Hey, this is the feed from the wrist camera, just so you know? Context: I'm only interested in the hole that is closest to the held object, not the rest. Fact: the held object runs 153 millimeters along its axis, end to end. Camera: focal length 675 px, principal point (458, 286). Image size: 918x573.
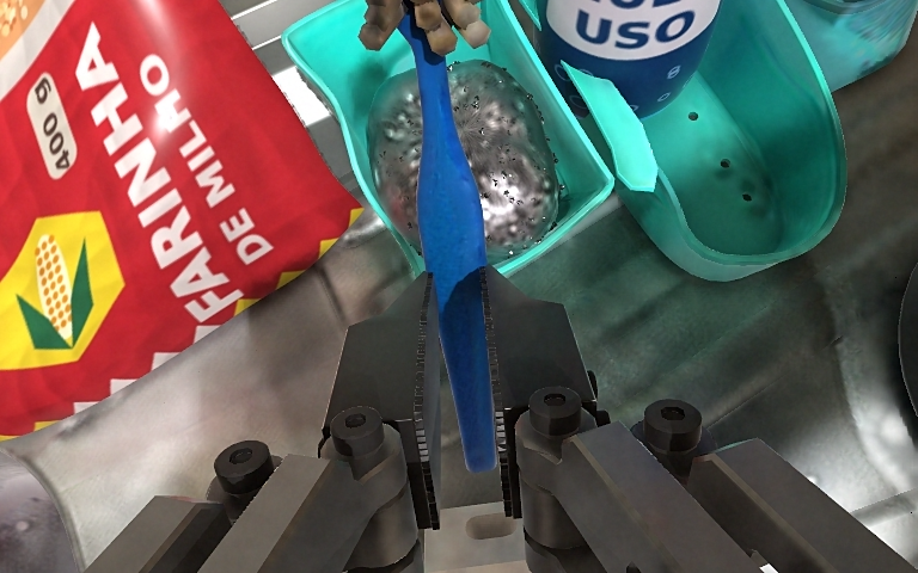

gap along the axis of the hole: 21.0 mm
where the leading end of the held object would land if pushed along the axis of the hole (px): (490, 527)
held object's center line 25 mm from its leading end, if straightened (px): (471, 388)
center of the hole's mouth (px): (491, 525)
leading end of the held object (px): (481, 466)
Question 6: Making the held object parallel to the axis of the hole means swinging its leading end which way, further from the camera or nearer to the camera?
nearer
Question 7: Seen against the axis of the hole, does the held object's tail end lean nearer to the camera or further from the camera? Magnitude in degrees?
27 degrees nearer
